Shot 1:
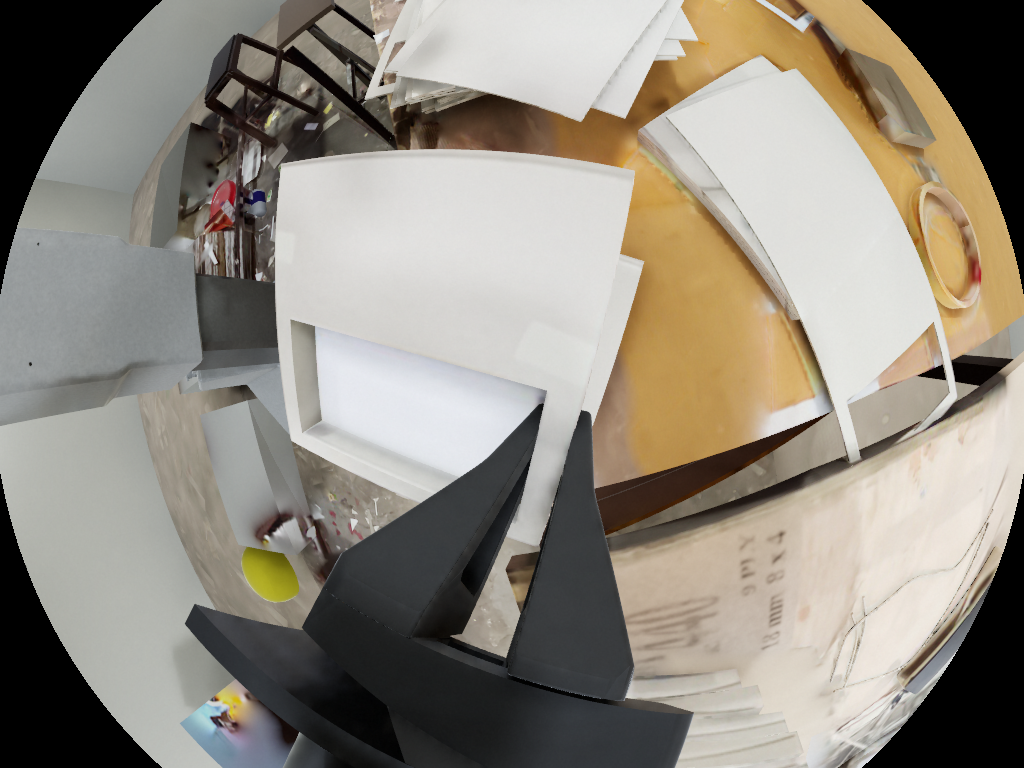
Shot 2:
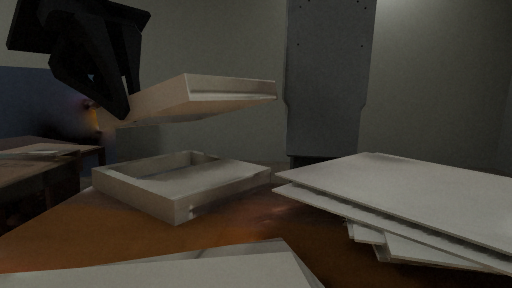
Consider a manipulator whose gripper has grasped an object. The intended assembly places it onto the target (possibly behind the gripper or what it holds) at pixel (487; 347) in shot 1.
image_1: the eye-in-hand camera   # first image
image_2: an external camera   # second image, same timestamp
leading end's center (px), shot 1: (421,333)
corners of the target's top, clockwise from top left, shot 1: (419,209), (645,260), (564,502), (365,420)
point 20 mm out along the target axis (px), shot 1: (472,347)
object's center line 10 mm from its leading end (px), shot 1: (406,340)
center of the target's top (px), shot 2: (184,167)
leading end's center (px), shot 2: (193,113)
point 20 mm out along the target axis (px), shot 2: (184,147)
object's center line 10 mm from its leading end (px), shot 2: (191,103)
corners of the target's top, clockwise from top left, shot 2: (90,168), (190,149), (271,167), (174,201)
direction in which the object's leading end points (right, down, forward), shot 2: [0.19, 0.98, 0.03]
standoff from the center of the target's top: 51.5 mm
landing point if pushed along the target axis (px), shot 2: (193,166)
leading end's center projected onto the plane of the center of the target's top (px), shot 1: (472,336)

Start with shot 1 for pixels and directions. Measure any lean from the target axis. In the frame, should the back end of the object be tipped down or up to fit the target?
up

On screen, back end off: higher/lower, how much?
Lower, 15°

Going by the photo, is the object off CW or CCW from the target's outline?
It's off 3° CCW.

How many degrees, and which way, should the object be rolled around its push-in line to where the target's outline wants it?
3° clockwise.

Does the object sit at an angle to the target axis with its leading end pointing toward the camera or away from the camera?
toward

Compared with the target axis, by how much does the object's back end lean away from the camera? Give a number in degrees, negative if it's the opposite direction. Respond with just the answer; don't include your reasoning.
4

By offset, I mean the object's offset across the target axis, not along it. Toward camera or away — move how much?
7.6 mm toward the camera.

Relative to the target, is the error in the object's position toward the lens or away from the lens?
Away from the lens
